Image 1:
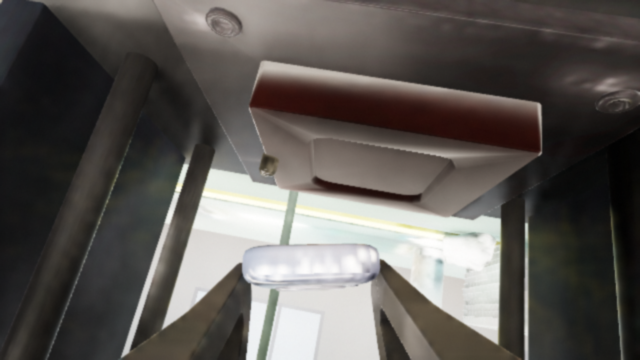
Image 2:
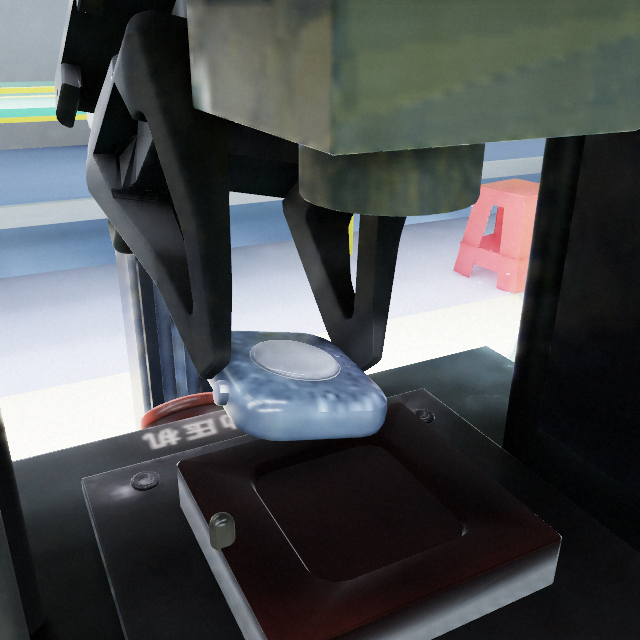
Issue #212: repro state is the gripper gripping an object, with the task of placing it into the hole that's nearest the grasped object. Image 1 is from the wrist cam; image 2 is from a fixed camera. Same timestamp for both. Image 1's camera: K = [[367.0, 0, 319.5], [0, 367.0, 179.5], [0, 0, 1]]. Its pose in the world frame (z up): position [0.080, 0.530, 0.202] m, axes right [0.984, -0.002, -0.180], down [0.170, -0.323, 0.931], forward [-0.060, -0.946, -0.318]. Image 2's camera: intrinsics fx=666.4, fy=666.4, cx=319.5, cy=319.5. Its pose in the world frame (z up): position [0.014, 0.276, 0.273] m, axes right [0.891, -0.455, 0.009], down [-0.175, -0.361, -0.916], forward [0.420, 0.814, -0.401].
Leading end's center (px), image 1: (310, 253)
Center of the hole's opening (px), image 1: (373, 176)
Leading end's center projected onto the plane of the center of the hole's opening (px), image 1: (327, 161)
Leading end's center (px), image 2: (287, 396)
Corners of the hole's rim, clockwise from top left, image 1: (306, 134), (465, 160), (420, 205), (310, 186)
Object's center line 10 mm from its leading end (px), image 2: (294, 361)
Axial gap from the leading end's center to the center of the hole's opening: 32.3 mm
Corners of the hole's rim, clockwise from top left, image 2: (240, 468), (379, 428), (484, 527), (320, 591)
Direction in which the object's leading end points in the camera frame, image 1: [-0.03, -0.95, 0.31]
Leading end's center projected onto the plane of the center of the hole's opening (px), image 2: (288, 499)
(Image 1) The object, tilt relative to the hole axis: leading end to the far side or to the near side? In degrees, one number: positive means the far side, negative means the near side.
-1
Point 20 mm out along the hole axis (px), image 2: (357, 434)
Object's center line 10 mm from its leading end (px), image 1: (310, 285)
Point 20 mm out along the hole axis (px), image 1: (365, 229)
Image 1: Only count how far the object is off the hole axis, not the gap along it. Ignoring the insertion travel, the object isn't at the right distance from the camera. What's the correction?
Move it farther from the camera.
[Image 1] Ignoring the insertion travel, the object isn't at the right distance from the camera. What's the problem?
It's too close to the camera.
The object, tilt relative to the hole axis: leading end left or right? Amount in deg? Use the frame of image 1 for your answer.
12° left
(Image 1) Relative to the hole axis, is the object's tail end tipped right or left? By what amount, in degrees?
12° right
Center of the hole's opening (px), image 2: (355, 496)
